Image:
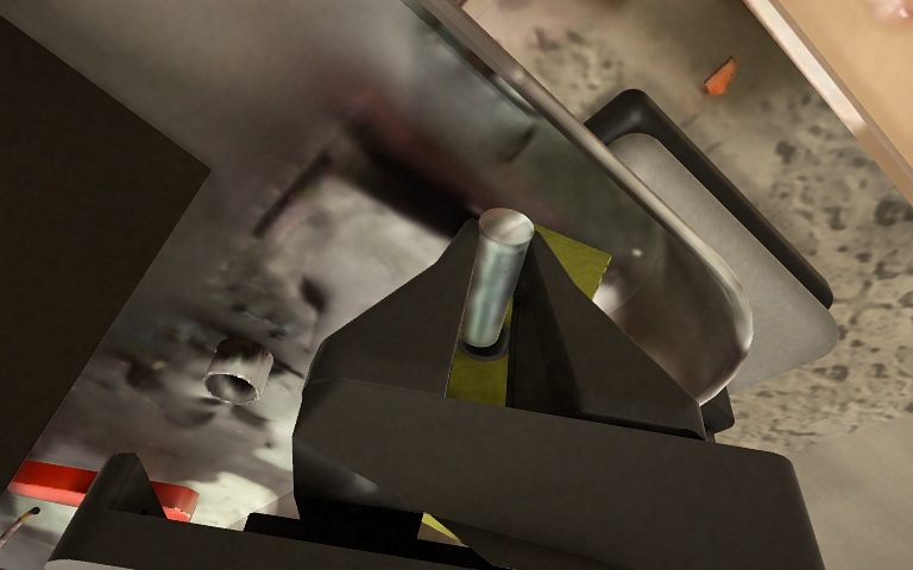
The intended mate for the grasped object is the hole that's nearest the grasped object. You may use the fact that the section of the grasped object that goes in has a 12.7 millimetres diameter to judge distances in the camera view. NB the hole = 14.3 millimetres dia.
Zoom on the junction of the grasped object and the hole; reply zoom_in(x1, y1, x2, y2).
zoom_in(340, 200, 560, 420)
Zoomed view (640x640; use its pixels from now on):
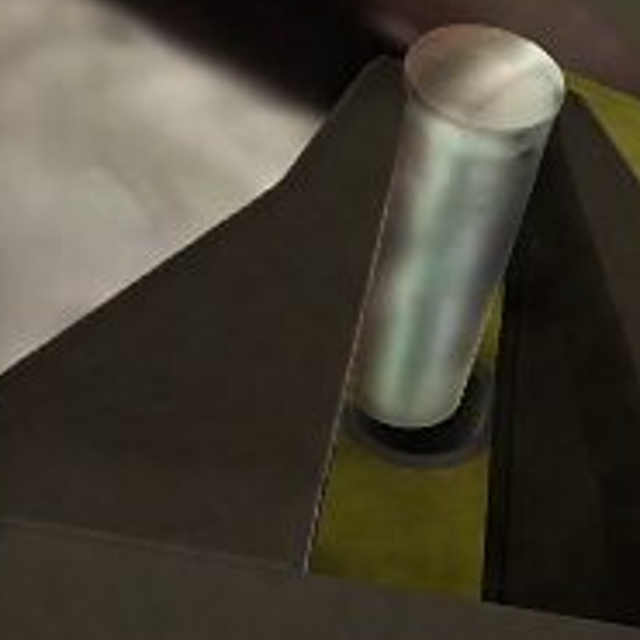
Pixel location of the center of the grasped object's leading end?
x=402, y=385
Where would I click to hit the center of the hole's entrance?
x=416, y=398
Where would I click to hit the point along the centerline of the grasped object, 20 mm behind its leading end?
x=439, y=245
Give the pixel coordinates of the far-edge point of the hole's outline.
x=430, y=347
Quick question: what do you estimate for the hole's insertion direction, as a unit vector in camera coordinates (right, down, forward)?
[-0.14, 0.68, 0.72]
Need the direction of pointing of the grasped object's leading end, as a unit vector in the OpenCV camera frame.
[-0.15, 0.70, 0.70]
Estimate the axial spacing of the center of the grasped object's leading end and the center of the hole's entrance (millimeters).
2.0
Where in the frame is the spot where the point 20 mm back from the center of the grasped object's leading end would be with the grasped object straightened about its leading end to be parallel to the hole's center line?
x=437, y=248
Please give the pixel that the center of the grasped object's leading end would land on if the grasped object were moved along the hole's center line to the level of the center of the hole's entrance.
x=399, y=397
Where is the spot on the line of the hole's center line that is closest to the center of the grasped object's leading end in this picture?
x=420, y=385
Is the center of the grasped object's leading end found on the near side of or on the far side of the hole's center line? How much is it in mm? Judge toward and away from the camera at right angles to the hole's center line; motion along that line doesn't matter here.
0.5 mm to the near side
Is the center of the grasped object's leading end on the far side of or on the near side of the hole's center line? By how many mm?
0.5 mm to the near side
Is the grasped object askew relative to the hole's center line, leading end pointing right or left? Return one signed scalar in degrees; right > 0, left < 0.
0
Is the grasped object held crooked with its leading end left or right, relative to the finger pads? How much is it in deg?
1 degree left
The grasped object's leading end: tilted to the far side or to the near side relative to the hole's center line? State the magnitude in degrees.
1 degree to the near side
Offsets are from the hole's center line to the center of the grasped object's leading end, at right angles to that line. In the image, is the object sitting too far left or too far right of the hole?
Left
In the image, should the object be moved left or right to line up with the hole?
Right
